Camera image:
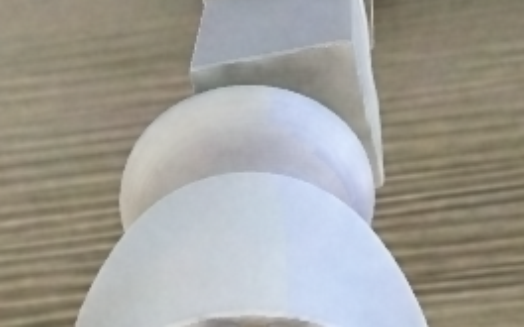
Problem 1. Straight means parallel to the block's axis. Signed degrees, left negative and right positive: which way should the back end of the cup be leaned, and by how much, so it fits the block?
-4°
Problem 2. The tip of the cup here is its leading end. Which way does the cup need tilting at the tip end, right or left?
Right
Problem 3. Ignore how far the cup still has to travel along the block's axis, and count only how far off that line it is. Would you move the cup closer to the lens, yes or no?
Yes
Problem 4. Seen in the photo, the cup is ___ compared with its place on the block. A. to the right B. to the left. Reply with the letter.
B
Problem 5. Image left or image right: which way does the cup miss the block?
Image left
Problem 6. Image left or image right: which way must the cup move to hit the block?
Image right
